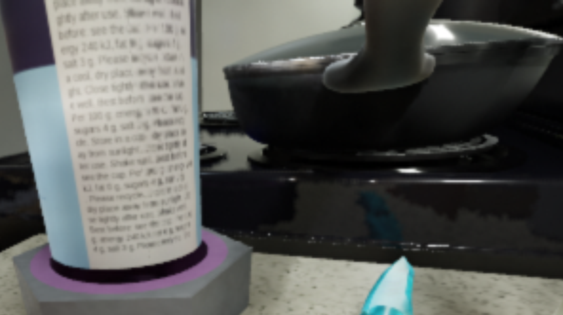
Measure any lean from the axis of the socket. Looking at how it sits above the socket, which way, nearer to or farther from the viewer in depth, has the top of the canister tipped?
Away from the viewer
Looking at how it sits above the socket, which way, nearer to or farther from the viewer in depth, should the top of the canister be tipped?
Toward the viewer
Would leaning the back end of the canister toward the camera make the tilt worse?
No
